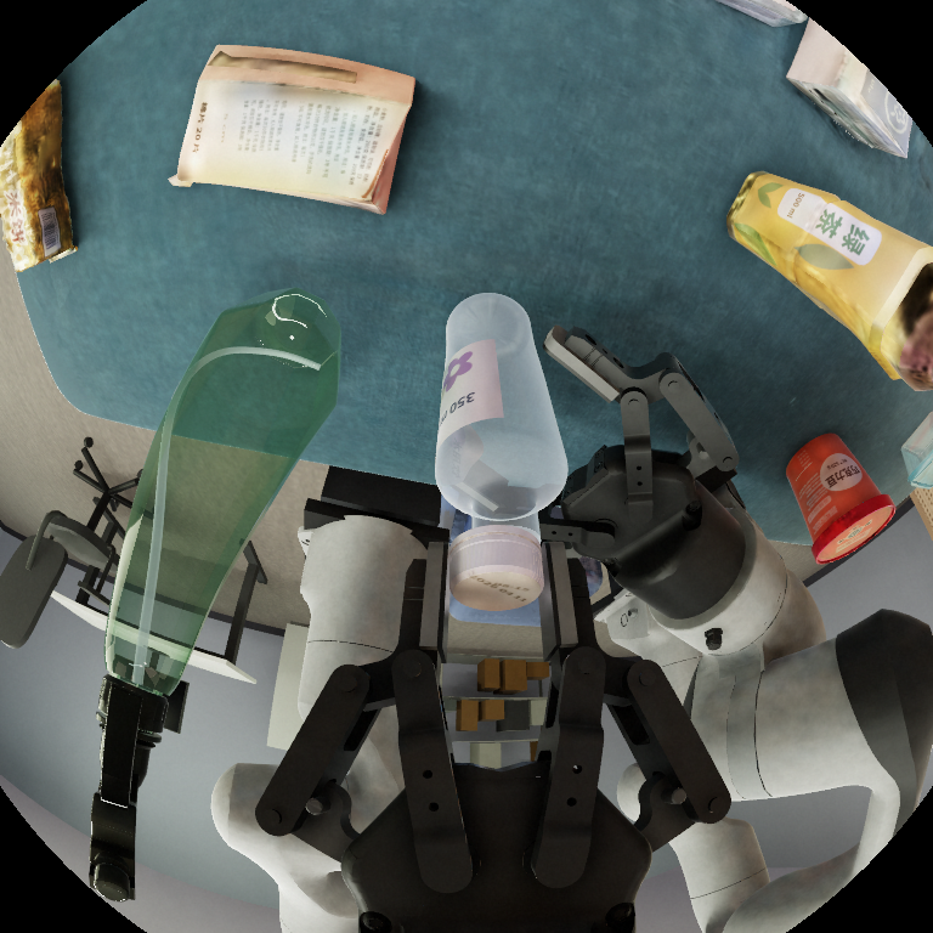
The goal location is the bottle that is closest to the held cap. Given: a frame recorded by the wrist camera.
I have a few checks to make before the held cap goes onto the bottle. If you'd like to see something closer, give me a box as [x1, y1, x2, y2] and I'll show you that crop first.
[390, 460, 560, 630]
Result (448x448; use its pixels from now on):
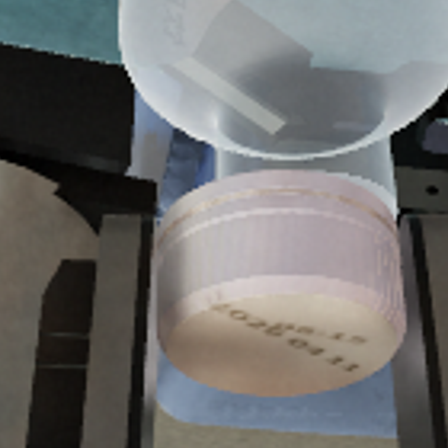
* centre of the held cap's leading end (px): [277, 239]
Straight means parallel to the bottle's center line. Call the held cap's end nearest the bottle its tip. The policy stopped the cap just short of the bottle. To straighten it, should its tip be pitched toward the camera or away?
Its tip should be pitched toward the camera.
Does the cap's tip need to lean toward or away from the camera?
It needs to lean toward the camera.
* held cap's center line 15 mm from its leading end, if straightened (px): [279, 340]
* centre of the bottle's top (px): [307, 218]
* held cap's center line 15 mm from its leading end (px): [279, 336]
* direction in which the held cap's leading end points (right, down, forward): [0.02, -0.71, 0.71]
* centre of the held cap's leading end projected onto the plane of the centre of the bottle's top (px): [276, 219]
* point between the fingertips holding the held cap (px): [278, 289]
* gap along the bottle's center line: 3 mm
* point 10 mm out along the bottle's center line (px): [310, 283]
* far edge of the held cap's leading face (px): [280, 298]
